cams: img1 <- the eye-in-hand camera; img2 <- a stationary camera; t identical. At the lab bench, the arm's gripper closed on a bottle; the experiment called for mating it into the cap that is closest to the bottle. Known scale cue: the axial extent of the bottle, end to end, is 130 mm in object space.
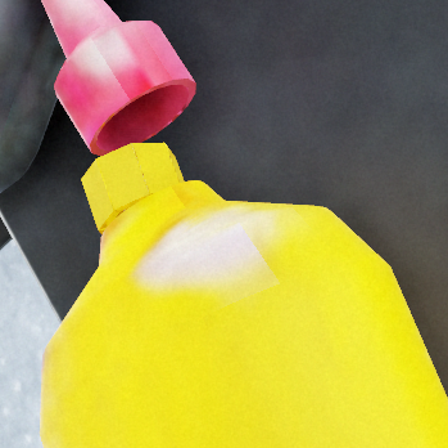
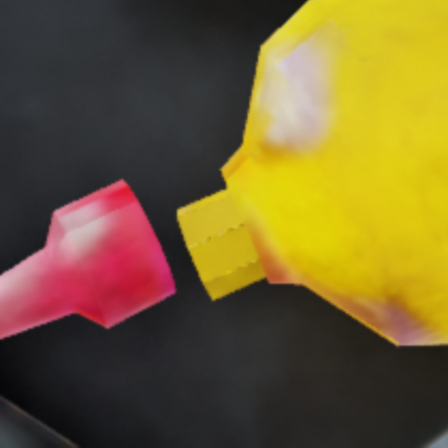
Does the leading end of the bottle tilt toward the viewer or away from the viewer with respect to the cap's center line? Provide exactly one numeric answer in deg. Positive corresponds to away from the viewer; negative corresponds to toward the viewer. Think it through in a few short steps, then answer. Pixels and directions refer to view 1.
If it were straight, the bottle would be seen about 73° from end-on
It's seen about 63° from end-on
Its back end leans 73 - 63 = 10° toward the viewer, so its leading end points away from the viewer
So: 10
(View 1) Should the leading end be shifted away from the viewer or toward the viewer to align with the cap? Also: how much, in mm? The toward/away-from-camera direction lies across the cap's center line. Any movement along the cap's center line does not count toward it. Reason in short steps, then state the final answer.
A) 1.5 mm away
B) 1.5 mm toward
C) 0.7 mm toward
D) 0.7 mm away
View 1: leading end at [128, 168], cap at [142, 117]
View 2: leading end at [194, 254], cap at [146, 237]
Let g be the gap along the axis, d the offset away from view 1's camera, and s the offset to the right in view 1
s ≈ -6.0 mm
In view 1 it looks 5.5 mm out along the axis: 0.94 g + 0.33 d + 0.01 s = 5.5
In view 2 it looks 5.6 mm across the axis (down is positive): 0.63 d - 0.78 s = 5.6
Solving: g = 5.4 mm, d = 1.5 mm
So: B
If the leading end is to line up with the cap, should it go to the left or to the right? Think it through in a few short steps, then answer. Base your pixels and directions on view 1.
Leading end at [128, 168], cap at [142, 117]
Gap along the axis ≈ 5.3 mm
Pushed straight in, it lands at [111, 140]
Its miss has a component of 38.2 px to the left
Scale that way ≈ 6.37 px/mm
Offset = 38.2 / 6.37 = 6.0 mm
So: right
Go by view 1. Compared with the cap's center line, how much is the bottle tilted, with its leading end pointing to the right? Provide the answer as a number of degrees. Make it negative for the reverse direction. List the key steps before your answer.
Leading end at [128, 168]
30 mm back along its center line: [190, 341]
If it were straight, that would be at [226, 331]
The difference has a component of 35.1 px to the left
At about 6.68 px/mm, that's 35.1 / 6.68 = 5.3 mm
Its back end leans asin(5.3 / 30) = 10° that way, so its leading end points to the right
So: 10
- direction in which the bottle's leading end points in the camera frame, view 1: [-0.34, -0.88, 0.33]
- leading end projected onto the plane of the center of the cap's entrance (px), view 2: [163, 269]
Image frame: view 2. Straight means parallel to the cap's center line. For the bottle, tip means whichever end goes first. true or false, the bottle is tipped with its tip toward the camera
false
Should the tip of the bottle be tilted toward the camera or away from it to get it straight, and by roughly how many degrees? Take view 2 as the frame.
Toward the camera, 14°
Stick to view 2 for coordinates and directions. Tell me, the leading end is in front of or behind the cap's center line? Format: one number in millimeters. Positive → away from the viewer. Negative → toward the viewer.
-2.4
